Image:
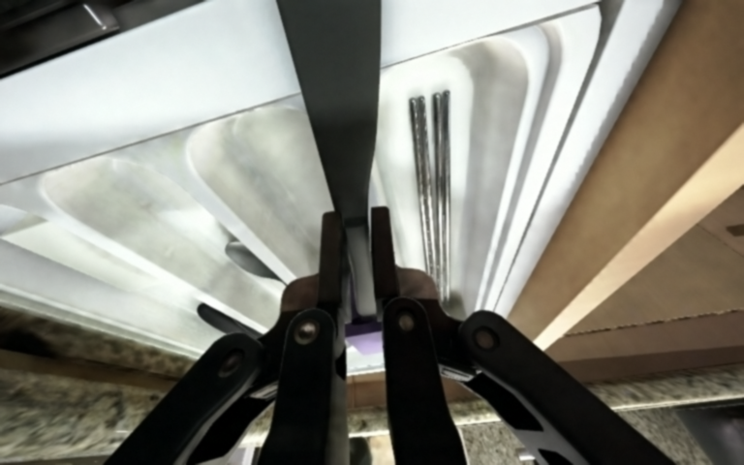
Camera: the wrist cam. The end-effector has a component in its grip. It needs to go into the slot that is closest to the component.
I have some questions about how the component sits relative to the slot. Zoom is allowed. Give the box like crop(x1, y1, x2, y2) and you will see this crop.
crop(310, 250, 410, 350)
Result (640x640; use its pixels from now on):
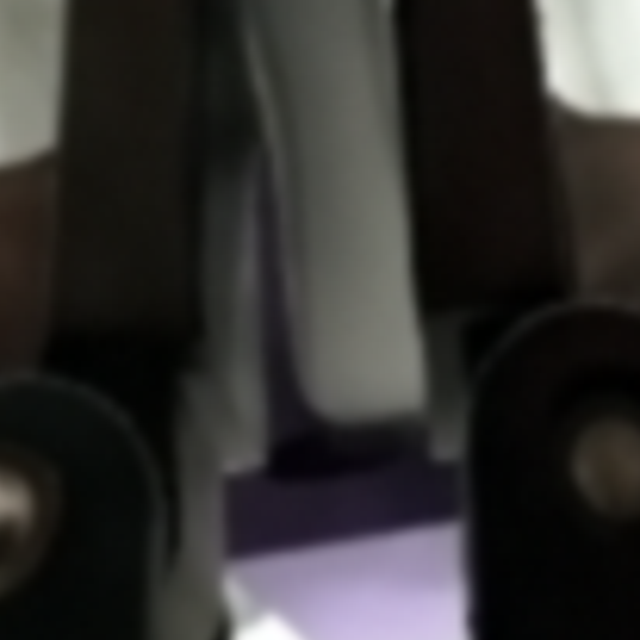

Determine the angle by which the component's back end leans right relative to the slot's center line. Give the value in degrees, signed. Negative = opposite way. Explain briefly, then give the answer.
Leading end at [395, 418]
50 mm back along its center line: [368, 244]
If it were straight, that would be at [269, 228]
The difference has a component of 97.3 px right
At about 10.03 px/mm, that's 97.3 / 10.03 = 9.7 mm
Its back end leans asin(9.7 / 50) = 11° that way, so its leading end points left
Final answer: 11

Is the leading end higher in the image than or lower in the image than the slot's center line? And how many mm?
higher, 2.7 mm

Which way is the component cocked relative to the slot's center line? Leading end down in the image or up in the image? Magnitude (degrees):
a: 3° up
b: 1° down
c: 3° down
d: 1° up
a
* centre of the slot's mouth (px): [341, 449]
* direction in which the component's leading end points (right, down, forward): [0.05, 0.61, 0.79]
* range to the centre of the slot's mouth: 19.4 cm
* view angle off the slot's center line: 25°
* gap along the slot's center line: 1.4 mm
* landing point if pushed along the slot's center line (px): [398, 422]
